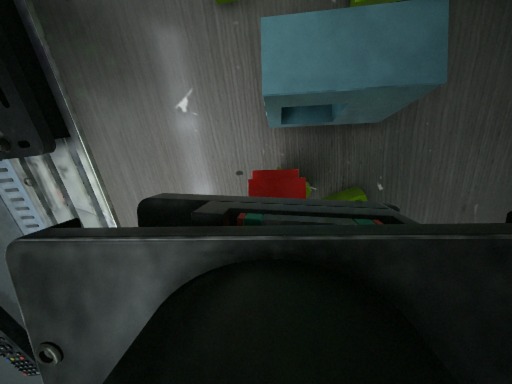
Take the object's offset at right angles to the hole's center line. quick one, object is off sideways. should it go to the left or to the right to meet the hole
to the right
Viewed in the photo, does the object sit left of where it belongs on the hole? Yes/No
Yes
